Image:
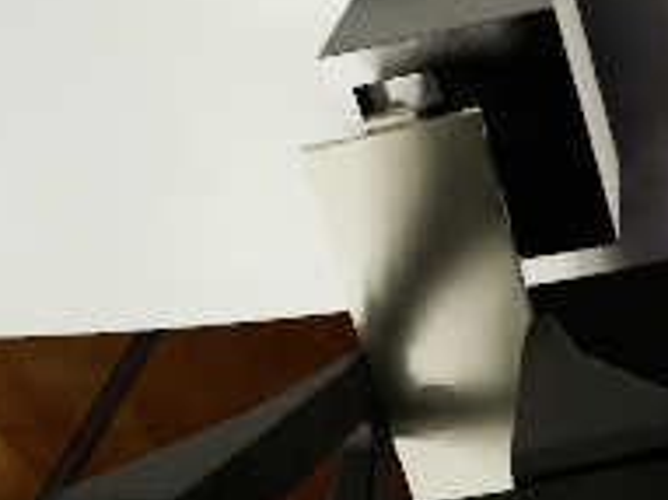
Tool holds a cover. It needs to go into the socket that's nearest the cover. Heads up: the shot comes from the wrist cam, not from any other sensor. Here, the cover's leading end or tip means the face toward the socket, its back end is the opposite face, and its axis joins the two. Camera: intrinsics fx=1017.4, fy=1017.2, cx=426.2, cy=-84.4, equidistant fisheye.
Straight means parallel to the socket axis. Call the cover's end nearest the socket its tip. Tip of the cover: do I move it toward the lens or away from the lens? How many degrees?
Toward the lens, 13°

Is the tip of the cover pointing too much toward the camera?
No

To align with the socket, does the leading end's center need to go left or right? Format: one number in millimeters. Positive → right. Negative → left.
-1

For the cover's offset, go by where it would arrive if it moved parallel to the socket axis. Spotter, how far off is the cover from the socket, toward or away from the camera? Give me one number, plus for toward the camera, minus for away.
+2 mm

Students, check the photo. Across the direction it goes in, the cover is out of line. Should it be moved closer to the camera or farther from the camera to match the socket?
Farther

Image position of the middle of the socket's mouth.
[399, 103]

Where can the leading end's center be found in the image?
[399, 116]

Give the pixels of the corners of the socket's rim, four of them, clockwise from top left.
[350, 87], [431, 70], [448, 120], [368, 135]

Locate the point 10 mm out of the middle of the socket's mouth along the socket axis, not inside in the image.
[388, 132]

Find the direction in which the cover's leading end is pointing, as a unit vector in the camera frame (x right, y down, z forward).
[0.10, -0.09, 0.99]

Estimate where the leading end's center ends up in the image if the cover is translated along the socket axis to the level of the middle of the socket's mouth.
[407, 96]

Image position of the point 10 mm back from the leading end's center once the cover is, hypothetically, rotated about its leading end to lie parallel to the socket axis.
[388, 146]
